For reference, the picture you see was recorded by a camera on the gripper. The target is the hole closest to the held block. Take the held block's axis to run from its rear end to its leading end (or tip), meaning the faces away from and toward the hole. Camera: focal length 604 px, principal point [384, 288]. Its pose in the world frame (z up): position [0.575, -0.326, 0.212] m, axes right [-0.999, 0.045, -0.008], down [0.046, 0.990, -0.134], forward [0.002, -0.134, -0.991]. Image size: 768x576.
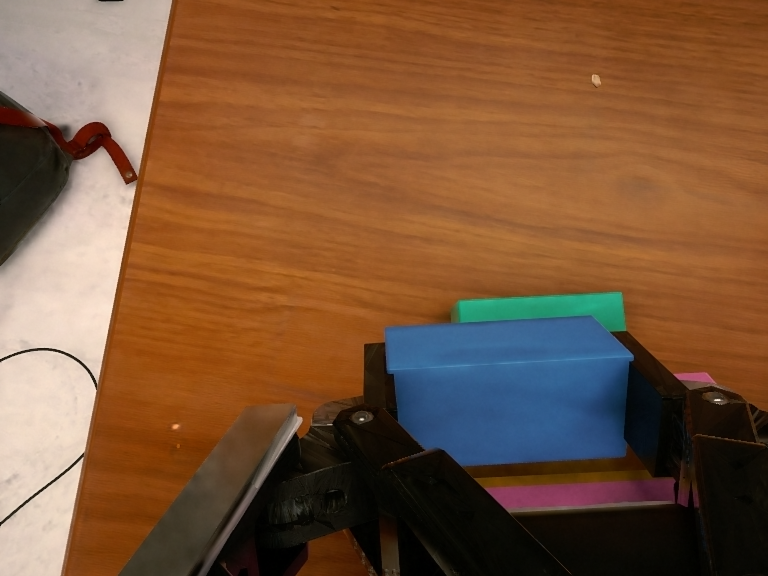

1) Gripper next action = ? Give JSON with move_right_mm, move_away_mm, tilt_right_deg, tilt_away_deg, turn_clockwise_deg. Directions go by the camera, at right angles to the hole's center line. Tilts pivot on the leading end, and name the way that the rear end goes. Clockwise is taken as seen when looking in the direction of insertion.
{"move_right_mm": 12.8, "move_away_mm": 8.1, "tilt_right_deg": 2, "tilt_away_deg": -8, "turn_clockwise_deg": 1}

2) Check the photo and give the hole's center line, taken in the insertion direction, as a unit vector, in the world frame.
[-0.01, 0.84, -0.55]

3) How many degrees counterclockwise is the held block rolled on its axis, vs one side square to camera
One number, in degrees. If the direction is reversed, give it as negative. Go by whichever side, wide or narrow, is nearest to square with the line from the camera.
12
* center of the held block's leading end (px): [498, 434]
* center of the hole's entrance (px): [545, 432]
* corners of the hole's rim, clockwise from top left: [428, 403], [634, 392], [684, 467], [438, 479]
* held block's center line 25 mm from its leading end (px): [498, 351]
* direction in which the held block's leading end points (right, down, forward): [0.05, 0.95, 0.30]
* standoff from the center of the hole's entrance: 4 mm
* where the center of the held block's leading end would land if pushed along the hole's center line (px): [497, 445]
